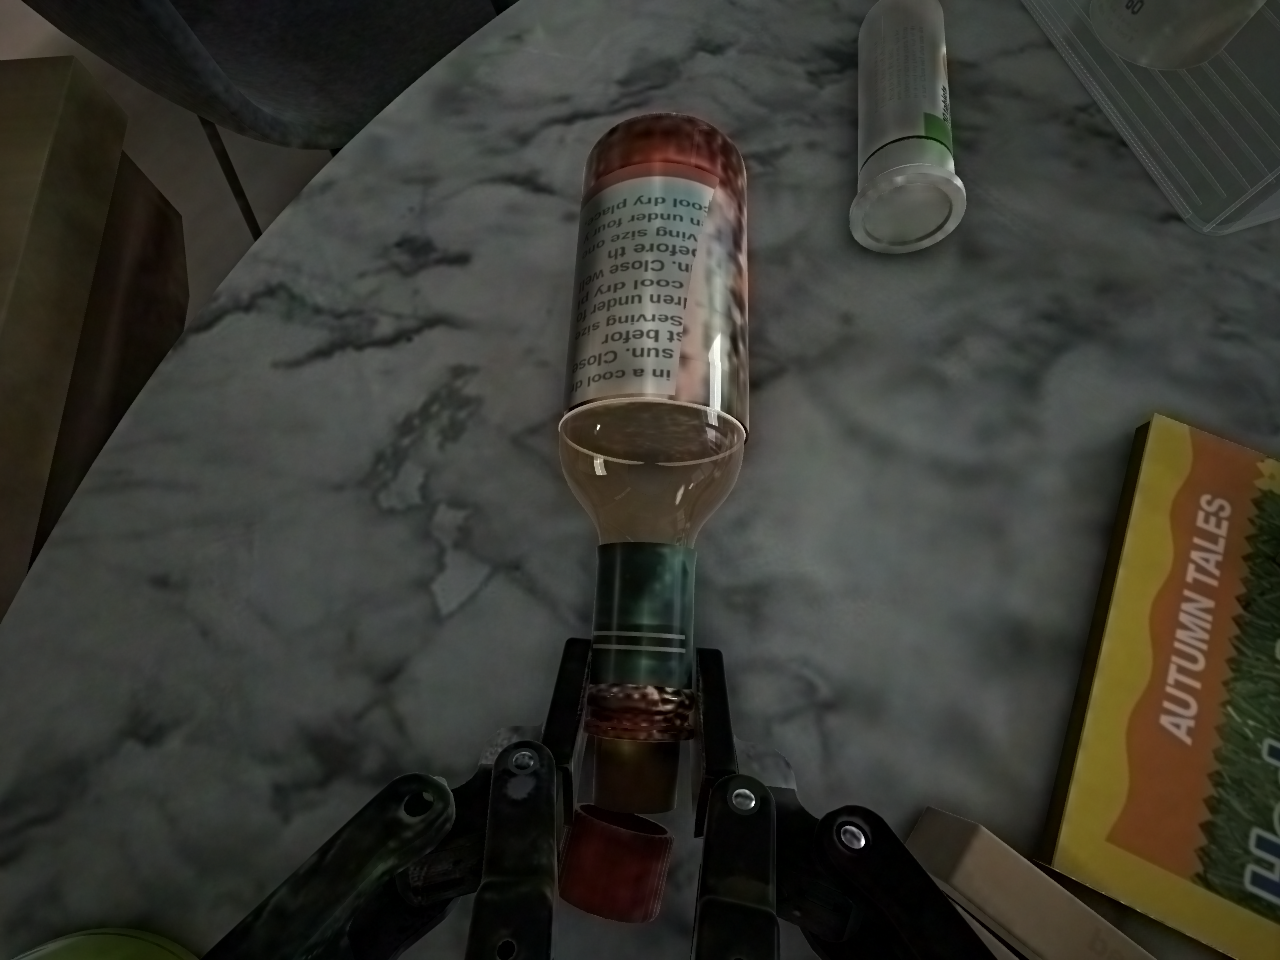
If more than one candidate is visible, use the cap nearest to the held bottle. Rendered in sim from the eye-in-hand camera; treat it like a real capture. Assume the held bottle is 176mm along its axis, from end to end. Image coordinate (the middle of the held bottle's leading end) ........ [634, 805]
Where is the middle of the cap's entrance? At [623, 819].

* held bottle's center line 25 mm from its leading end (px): [639, 689]

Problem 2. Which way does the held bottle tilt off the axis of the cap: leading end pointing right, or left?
right

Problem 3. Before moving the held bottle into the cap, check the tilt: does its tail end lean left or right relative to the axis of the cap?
left
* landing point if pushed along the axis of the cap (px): [631, 817]

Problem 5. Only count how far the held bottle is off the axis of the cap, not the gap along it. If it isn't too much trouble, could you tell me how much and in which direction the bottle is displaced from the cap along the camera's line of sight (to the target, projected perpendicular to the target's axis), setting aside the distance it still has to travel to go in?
4.8 mm away from the camera

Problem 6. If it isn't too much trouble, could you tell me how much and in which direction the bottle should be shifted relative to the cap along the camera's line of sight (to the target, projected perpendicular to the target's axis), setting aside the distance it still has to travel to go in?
4.8 mm toward the camera

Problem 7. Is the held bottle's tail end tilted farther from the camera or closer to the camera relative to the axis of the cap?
closer
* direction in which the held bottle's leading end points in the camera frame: [-0.05, 0.96, -0.28]
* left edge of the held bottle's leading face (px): [592, 802]
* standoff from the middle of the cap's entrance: 2.7 mm
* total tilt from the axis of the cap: 12°
